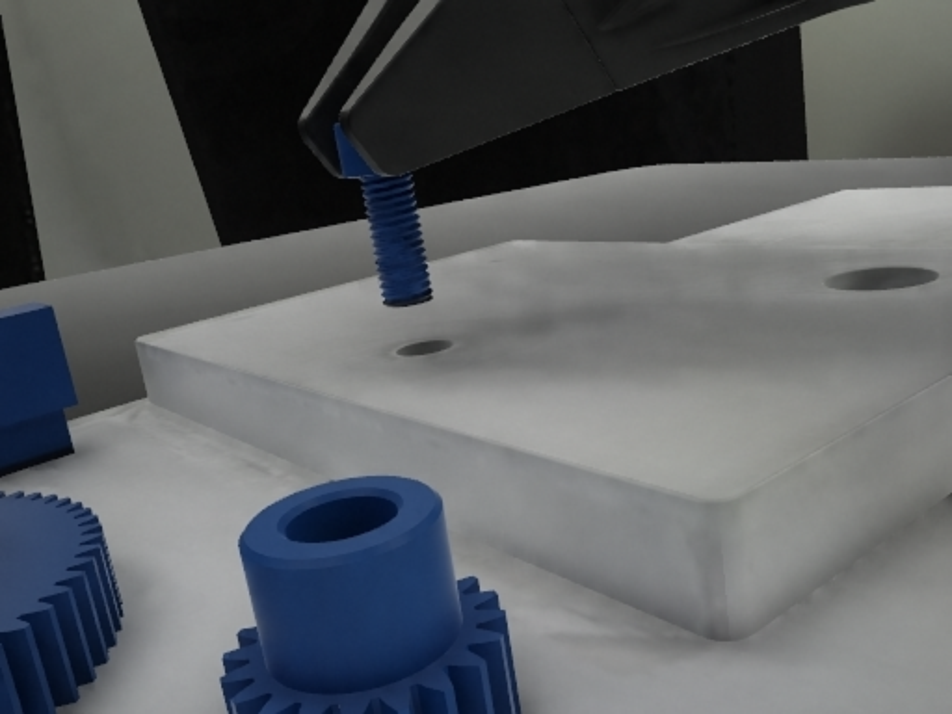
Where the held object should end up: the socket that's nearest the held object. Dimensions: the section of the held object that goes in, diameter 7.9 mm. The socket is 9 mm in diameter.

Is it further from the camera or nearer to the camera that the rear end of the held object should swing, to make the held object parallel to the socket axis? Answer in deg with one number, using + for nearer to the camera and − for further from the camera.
0.0
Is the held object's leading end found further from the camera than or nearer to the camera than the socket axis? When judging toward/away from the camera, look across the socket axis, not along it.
Nearer
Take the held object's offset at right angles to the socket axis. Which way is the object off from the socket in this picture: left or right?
left
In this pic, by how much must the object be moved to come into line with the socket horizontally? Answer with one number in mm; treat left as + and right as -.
-1.3 mm
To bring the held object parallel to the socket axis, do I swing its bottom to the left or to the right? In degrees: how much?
Left, 0.7°
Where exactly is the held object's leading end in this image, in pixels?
(408, 301)
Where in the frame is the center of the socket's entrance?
(424, 347)
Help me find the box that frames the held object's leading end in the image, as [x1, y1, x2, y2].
[383, 295, 433, 308]
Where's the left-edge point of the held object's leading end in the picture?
(382, 306)
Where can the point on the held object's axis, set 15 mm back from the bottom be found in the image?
(391, 204)
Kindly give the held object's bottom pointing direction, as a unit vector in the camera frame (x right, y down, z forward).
[0.16, 0.96, 0.25]
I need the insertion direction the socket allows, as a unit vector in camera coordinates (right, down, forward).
[0.15, 0.96, 0.25]
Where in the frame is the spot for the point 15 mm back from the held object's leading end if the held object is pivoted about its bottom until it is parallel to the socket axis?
(392, 204)
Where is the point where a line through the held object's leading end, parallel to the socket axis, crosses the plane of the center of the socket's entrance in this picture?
(417, 352)
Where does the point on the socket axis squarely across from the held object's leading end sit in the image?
(416, 297)
